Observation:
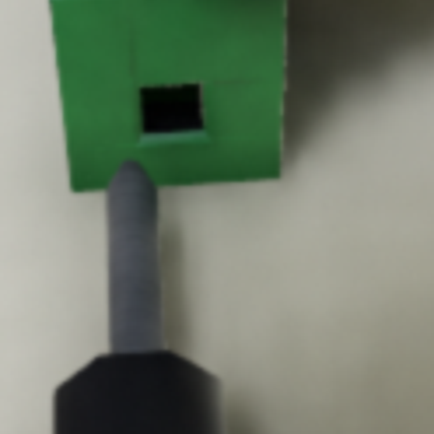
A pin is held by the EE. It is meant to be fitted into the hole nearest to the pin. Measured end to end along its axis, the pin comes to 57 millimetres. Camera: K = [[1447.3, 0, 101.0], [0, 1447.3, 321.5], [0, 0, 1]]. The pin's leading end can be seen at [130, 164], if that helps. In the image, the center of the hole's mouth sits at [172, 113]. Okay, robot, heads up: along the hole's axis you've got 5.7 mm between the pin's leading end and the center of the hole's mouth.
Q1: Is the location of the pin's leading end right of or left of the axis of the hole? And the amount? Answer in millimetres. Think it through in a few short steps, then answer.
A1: Leading end at [130, 164], hole at [172, 113]
Gap along the axis ≈ 5.7 mm
Pushed straight in, it lands at [129, 126]
Its miss has a component of 44.3 px left
Scale that way ≈ 10.01 px/mm
Offset = 44.3 / 10.01 = 4.4 mm
So: left, 4.4 mm
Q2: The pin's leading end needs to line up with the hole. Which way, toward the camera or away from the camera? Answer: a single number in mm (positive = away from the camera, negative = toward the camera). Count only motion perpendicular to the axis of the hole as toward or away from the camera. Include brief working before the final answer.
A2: Leading end at [130, 164], hole at [172, 113]
Gap along the axis ≈ 5.7 mm
Pushed straight in, it lands at [129, 126]
Its miss has a component of 11.4 px away from the camera
Scale that way ≈ 7.67 px/mm
Offset = 11.4 / 7.67 = 1.5 mm
So: -1.5
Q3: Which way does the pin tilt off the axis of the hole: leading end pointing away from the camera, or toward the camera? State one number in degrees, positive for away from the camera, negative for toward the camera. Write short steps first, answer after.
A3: Leading end at [130, 164]
30 mm back along its center line: [140, 409]
If it were straight, that would be at [138, 406]
The difference has a component of 3.2 px away from the camera
At about 7.35 px/mm, that's 3.2 / 7.35 = 0.4 mm
Its back end leans asin(0.4 / 30) = 1° that way, so its leading end points toward the camera
So: -1
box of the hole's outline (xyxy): [139, 85, 205, 139]
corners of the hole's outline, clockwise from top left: [139, 90], [202, 85], [205, 134], [144, 139]
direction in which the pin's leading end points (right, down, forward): [-0.01, -0.76, 0.65]
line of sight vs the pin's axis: 43°
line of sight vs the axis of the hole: 40°
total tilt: 1°
